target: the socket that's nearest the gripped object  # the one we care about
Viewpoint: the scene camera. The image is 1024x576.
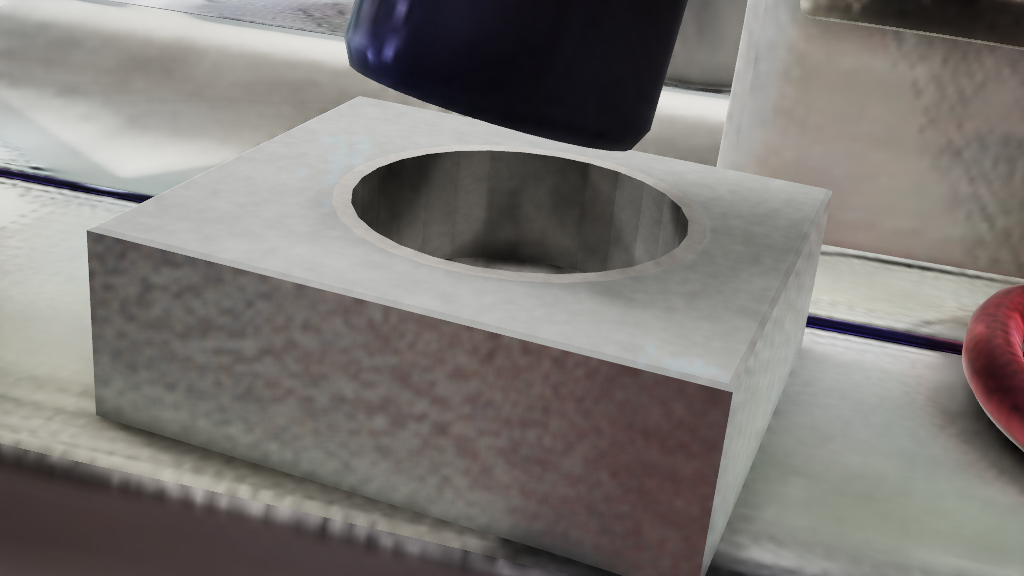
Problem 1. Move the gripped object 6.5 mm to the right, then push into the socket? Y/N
No. Swing the gripped object's top 12° to the left and 10° toward the viewer, pivoting on its lower end. Then make that move, and push it straight in.
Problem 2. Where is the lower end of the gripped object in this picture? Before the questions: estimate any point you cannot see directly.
(491, 103)
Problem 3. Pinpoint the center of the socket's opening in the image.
(520, 205)
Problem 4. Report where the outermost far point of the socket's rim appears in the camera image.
(523, 152)
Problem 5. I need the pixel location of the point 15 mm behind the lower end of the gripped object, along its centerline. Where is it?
(517, 17)
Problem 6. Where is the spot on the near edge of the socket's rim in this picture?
(516, 272)
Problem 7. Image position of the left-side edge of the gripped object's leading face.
(345, 59)
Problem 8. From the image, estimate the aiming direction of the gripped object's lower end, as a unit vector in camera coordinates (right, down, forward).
[-0.29, 0.93, 0.24]
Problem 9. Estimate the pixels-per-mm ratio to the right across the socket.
5.7
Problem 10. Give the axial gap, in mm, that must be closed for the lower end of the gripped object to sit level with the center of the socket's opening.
18.3 mm
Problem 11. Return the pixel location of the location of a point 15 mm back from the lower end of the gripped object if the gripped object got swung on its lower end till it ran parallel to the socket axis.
(498, 16)
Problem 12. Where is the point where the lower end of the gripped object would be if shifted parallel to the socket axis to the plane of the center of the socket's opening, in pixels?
(483, 204)
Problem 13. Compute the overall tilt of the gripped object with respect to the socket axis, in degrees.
15°
